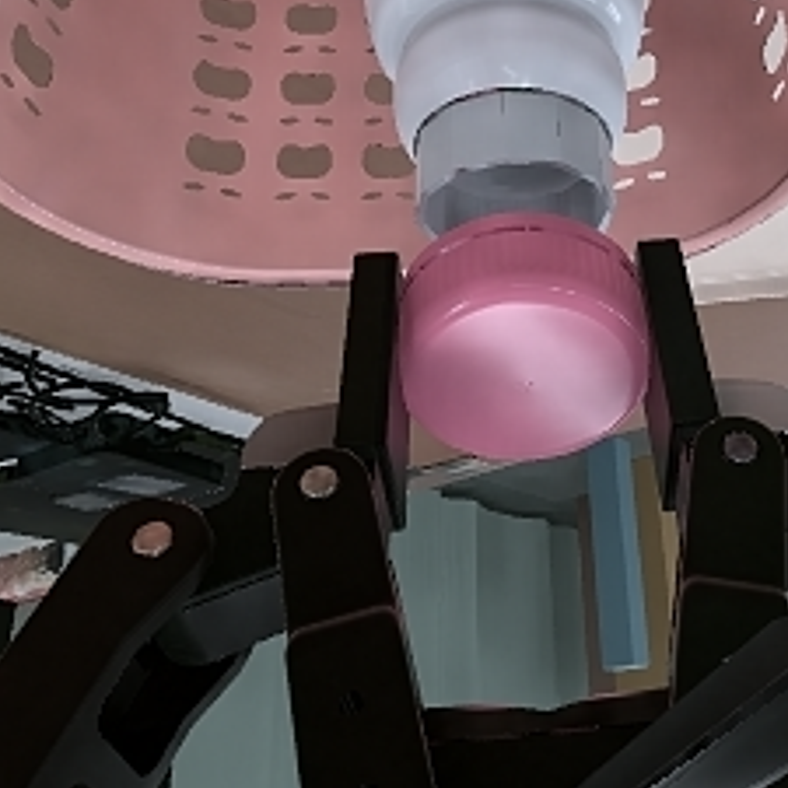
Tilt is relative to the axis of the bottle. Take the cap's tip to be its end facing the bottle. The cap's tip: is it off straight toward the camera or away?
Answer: Away, by 23°.
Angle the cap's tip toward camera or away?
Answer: toward
